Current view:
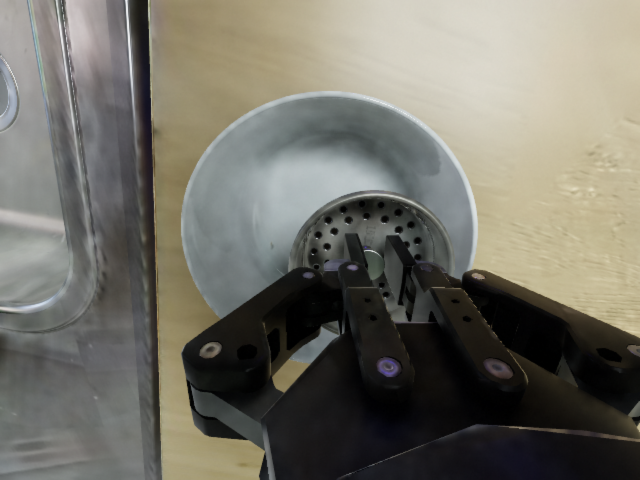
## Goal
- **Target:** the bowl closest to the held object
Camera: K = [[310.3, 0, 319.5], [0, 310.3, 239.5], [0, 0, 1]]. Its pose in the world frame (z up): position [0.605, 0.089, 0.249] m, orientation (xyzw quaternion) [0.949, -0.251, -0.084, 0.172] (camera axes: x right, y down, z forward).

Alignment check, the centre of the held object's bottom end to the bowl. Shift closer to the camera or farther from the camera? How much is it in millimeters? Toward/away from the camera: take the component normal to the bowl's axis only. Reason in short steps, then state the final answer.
Leading end at [365, 253], bowl at [324, 251]
Gap along the axis ≈ 13.3 mm
Pushed straight in, it lands at [364, 244]
Its miss has a component of 6.8 px closer to the camera
Scale that way ≈ 1.53 px/mm
Offset = 6.8 / 1.53 = 4.4 mm
=> 4.4 mm farther

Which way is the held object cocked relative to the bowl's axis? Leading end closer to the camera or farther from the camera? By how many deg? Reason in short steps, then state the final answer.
Leading end at [365, 253]
20 mm back along its center line: [369, 270]
If it were straight, that would be at [368, 269]
The difference has a component of 0.1 px farther from the camera
At about 1.8 px/mm, that's 0.1 / 1.8 = 0.1 mm
Its rear end leans asin(0.1 / 20) = 0° that way
=> 0 degrees

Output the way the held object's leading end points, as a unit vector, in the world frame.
[-0.03, 0.02, -1.00]

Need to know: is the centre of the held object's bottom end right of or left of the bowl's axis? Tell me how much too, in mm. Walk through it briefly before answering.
Leading end at [365, 253], bowl at [324, 251]
Gap along the axis ≈ 13.3 mm
Pushed straight in, it lands at [364, 244]
Its miss has a component of 39.7 px right
Scale that way ≈ 1.66 px/mm
Offset = 39.7 / 1.66 = 23.9 mm
=> 23.9 mm right

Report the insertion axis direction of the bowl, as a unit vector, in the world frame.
[0.00, 0.00, -1.00]

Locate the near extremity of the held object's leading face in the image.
[367, 196]

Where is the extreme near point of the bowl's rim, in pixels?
[320, 93]

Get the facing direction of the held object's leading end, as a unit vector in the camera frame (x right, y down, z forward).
[0.04, -0.37, 0.93]

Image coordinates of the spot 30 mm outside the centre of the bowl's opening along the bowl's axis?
[321, 274]

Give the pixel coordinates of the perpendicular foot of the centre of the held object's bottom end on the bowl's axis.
[323, 260]
